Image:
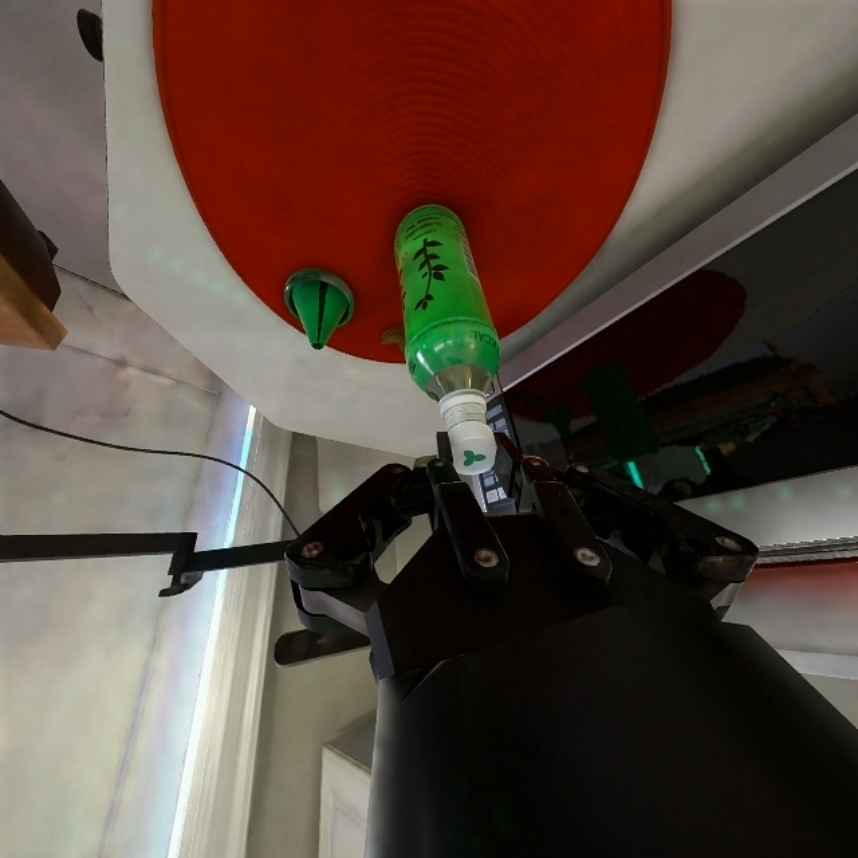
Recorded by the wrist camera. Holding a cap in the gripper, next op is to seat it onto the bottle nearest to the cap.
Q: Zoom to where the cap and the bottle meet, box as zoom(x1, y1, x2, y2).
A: zoom(430, 350, 570, 490)
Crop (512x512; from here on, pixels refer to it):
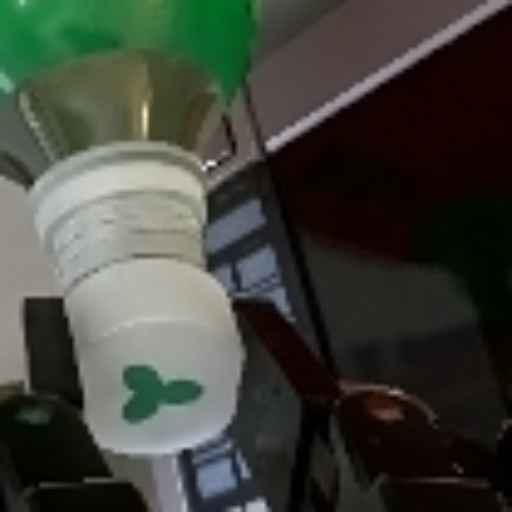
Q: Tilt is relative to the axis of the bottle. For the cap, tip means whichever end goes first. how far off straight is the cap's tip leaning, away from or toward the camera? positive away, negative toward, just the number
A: +27°
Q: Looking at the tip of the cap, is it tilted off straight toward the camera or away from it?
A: Away
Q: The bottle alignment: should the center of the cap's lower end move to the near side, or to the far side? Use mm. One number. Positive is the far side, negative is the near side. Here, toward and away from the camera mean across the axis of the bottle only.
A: +2
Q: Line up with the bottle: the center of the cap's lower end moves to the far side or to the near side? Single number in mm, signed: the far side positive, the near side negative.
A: +2
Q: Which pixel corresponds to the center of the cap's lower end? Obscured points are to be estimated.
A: [142, 327]
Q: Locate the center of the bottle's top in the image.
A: [135, 288]
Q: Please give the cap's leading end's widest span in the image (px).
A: 181 px
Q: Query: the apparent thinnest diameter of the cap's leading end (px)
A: 135 px
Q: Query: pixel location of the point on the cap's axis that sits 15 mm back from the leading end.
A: [155, 387]
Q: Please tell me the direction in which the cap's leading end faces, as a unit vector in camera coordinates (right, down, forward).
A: [-0.02, -0.61, 0.79]
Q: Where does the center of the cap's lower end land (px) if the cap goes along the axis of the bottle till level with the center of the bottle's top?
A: [133, 284]
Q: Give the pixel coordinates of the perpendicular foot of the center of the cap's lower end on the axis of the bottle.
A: [143, 331]
